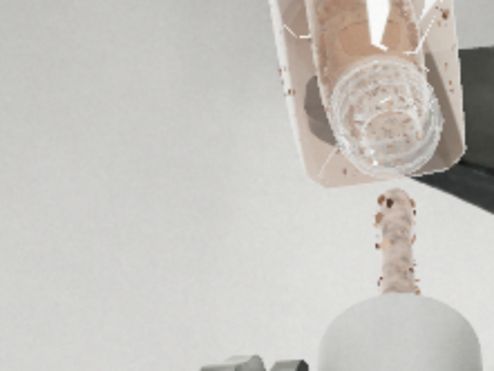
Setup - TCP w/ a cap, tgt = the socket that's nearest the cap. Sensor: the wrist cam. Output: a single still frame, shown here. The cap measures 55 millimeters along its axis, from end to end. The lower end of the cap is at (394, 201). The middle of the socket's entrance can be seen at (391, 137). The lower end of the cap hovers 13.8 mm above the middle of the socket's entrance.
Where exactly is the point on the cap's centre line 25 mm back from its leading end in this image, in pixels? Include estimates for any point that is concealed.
(398, 359)
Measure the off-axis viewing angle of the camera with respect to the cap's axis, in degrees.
35 deg
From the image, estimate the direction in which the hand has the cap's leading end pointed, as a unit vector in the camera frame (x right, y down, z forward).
[-0.05, -0.60, 0.80]
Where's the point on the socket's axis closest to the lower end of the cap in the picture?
(409, 204)
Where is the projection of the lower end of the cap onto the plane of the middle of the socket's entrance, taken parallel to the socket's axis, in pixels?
(377, 134)
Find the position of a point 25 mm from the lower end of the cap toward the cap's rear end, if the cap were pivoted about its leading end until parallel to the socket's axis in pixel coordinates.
(431, 346)
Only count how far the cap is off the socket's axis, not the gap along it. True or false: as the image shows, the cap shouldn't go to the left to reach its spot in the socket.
True
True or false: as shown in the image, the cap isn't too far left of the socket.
False
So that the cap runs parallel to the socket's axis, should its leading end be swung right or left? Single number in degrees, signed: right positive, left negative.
-7
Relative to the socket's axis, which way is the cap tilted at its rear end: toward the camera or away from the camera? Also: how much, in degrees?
Away, 2 deg
